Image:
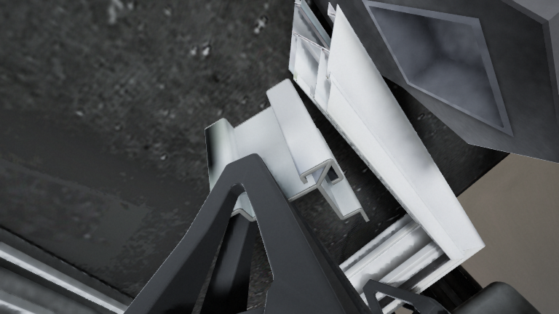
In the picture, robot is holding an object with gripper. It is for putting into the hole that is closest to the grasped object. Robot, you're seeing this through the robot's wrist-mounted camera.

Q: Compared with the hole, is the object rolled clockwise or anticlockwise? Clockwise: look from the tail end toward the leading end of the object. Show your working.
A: Across its leading end, its midline runs from x=308, y=111 to x=353, y=193
Matched to the hole, that would run from x=311, y=116 to x=350, y=188
So it's rolled about 7° clockwise
So: Clockwise
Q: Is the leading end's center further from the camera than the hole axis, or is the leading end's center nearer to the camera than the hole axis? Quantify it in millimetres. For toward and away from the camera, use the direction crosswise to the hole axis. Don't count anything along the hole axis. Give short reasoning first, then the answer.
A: Leading end at x=327, y=146, hole at x=430, y=62
Gap along the axis ≈ 57.0 mm
Pushed straight in, it lands at x=430, y=58
Its miss has a component of 2.9 px nearer to the camera
Scale that way ≈ 0.99 px/mm
Offset = 2.9 / 0.99 = 2.9 mm
So: 2.9 mm nearer
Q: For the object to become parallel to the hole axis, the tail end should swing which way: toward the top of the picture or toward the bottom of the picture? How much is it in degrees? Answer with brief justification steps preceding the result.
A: Leading end at x=327, y=146
30 mm back along its center line: x=271, y=177
If it were straight, that would be at x=279, y=188
The difference has a component of 13.1 px toward the top of the picture
At about 2.12 px/mm, that's 13.1 / 2.12 = 6.2 mm
Its tail end leans asin(6.2 / 30) = 12° that way, so its leading end points toward the bottom of the picture
So: 12° down
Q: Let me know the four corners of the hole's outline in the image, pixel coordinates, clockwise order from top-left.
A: x=368, y=5, x=471, y=25, x=504, y=128, x=409, y=82
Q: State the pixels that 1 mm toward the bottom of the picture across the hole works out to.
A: 2.3
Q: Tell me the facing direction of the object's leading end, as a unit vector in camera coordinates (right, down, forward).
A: [0.86, -0.49, -0.17]
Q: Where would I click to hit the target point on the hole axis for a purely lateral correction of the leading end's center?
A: x=329, y=148
